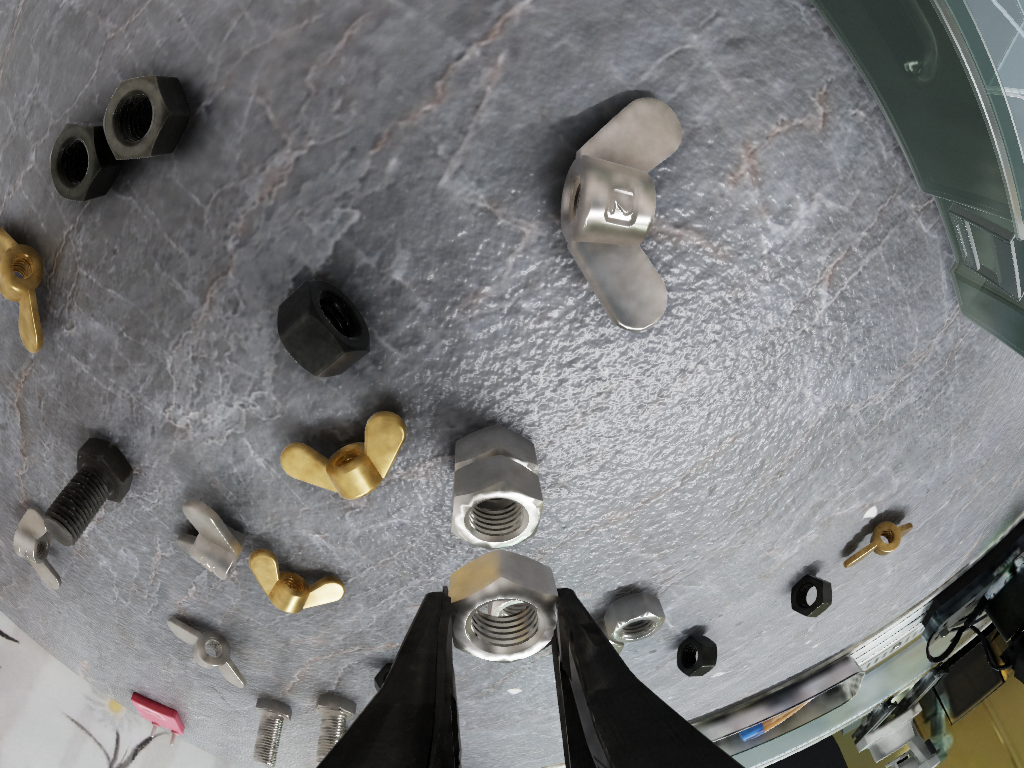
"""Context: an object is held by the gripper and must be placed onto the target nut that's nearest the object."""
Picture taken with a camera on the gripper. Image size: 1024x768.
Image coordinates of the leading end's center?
(501, 591)
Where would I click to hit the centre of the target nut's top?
(496, 521)
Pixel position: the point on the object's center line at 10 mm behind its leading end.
(504, 619)
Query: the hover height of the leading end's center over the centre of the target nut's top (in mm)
20.7
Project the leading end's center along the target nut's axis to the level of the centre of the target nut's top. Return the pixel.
(497, 529)
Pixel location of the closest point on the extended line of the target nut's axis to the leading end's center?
(500, 583)
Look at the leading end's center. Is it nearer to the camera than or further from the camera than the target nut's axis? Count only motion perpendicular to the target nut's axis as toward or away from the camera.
Further
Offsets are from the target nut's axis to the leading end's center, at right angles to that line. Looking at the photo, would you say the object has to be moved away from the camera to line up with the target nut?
No
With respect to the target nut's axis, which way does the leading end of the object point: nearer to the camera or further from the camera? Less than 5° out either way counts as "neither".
Further
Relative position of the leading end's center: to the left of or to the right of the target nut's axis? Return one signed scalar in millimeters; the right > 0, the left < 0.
0.2
